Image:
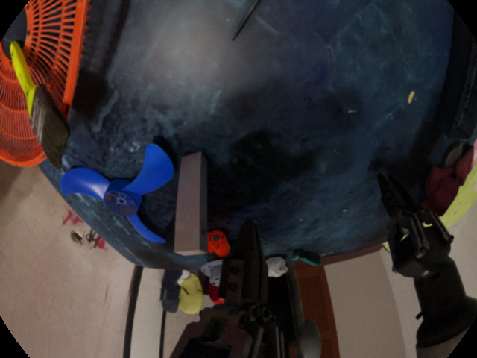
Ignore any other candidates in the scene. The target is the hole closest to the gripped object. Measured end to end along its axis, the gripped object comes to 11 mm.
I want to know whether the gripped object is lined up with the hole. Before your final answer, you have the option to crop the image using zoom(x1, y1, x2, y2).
zoom(170, 170, 270, 270)
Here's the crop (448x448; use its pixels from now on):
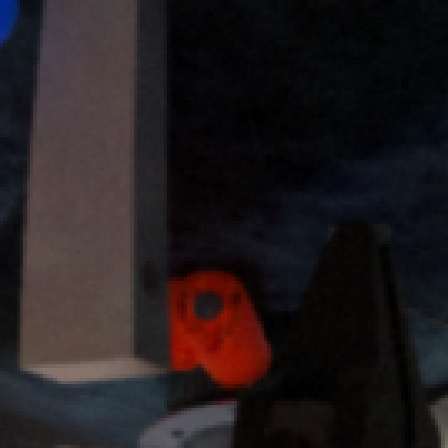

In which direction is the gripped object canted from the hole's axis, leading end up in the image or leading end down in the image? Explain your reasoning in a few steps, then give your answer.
Leading end at (329, 248)
10 mm back along its center line: (385, 232)
If it were straight, that would be at (387, 237)
The difference has a component of 5.3 px up in the image
At about 5.94 px/mm, that's 5.3 / 5.94 = 0.9 mm
Its tail end leans asin(0.9 / 10) = 5° that way, so its leading end points down in the image
=> Down

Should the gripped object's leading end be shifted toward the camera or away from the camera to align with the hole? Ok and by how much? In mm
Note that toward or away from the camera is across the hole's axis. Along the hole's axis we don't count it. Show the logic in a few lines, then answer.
Leading end at (329, 248), hole at (150, 278)
Gap along the axis ≈ 34.3 mm
Pushed straight in, it lands at (146, 278)
Its miss has a component of 3.7 px toward the camera
Scale that way ≈ 2.3 px/mm
Offset = 3.7 / 2.3 = 1.6 mm
=> Away, 1.6 mm

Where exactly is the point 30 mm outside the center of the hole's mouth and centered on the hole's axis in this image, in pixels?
(307, 253)

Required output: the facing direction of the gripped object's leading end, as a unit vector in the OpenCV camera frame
[-0.93, 0.31, 0.18]

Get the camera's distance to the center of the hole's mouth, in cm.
15.8 cm

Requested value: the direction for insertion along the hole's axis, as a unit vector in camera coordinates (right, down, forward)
[-0.95, 0.23, 0.19]
